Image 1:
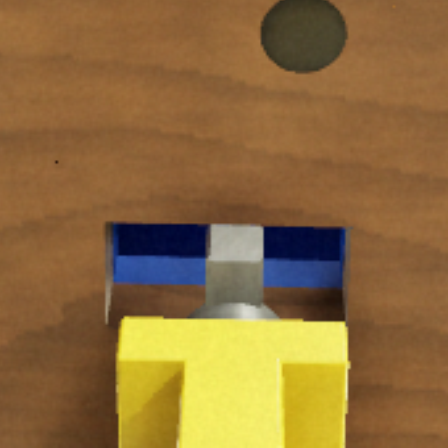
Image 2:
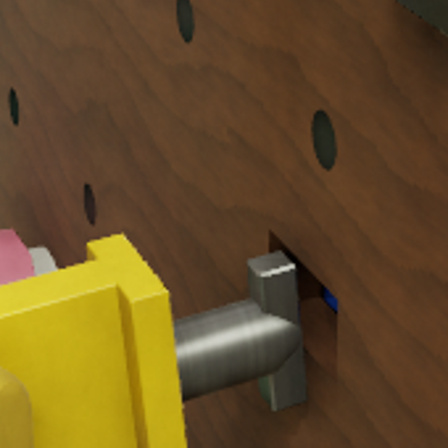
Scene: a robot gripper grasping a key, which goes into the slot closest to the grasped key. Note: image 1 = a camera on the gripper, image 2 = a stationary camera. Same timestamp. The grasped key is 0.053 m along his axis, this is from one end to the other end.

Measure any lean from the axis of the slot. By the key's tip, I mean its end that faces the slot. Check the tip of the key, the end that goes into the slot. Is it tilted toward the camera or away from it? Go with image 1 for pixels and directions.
Toward the camera
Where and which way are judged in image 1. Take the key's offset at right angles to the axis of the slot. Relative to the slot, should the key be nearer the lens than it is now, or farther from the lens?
Nearer
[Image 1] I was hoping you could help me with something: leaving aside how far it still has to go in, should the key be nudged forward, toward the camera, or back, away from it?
forward
